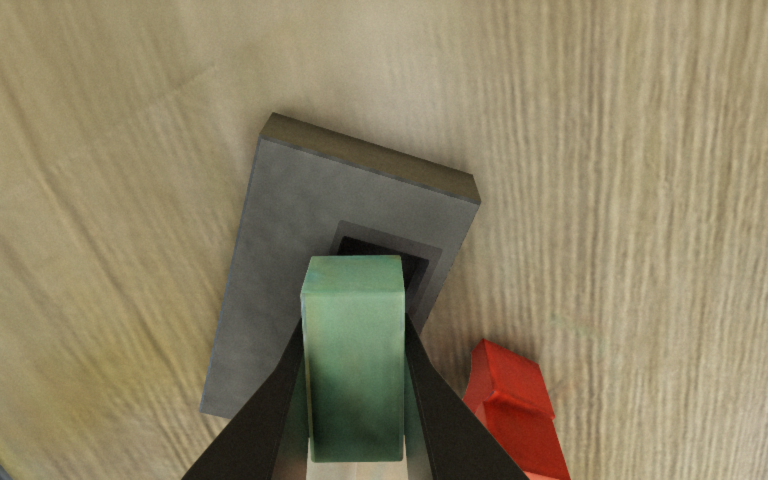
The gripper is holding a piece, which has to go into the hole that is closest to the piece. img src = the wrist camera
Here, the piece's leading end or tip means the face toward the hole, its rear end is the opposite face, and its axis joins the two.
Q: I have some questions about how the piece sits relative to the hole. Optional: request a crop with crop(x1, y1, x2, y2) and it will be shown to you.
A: crop(240, 140, 570, 470)
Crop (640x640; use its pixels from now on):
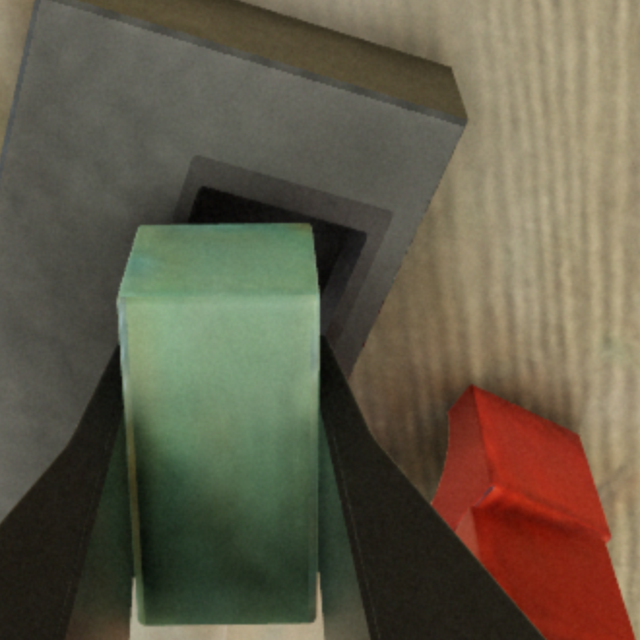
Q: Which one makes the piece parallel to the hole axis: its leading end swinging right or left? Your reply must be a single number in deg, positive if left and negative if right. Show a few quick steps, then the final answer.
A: Leading end at x=229, y=379
20 mm back along its center line: x=224, y=440
If it were straight, that would be at x=222, y=459
The difference has a component of 0.7 px right
At about 6.14 px/mm, that's 0.7 / 6.14 = 0.1 mm
Its rear end leans asin(0.1 / 20) = 0° that way
So: 0
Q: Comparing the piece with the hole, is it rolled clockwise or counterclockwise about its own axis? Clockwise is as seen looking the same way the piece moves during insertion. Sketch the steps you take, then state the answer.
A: Across its leading end, its midline runs from x=146, y=380 to x=311, y=378
Matched to the hole, that would run from x=149, y=357 to x=307, y=401
So it's rolled about 18° counterclockwise
So: Counterclockwise
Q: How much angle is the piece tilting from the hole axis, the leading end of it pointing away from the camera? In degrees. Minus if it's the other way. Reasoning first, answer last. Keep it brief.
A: Leading end at x=229, y=379
20 mm back along its center line: x=224, y=440
If it were straight, that would be at x=222, y=459
The difference has a component of 17.1 px towards the camera
At about 4.55 px/mm, that's 17.1 / 4.55 = 3.8 mm
Its rear end leans asin(3.8 / 20) = 11° that way, so its leading end points away from the camera
So: 11
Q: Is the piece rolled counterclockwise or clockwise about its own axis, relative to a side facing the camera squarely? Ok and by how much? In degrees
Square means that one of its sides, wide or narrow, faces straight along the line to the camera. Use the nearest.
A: 5° counterclockwise
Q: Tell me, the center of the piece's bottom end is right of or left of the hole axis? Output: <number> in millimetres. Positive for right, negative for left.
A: -0.4
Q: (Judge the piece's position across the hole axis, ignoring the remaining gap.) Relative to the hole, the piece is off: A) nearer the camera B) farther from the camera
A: B
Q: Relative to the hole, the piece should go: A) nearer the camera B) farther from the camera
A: A
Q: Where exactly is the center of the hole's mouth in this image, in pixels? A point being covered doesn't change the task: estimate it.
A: x=234, y=343
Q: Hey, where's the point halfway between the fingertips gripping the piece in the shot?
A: x=229, y=365
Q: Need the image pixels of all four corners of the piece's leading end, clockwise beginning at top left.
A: x=137, y=223, x=312, y=221, x=310, y=519, x=154, y=521
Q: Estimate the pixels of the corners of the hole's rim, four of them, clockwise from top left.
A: x=199, y=184, x=369, y=233, x=262, y=477, x=115, y=440
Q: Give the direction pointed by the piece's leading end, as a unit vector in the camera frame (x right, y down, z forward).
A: [-0.01, -0.33, 0.94]
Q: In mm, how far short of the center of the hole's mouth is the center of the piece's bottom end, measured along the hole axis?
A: 9.0 mm
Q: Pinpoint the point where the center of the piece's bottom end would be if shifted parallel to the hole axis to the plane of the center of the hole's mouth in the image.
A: x=231, y=348
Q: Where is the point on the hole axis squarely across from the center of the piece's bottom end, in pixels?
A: x=231, y=374
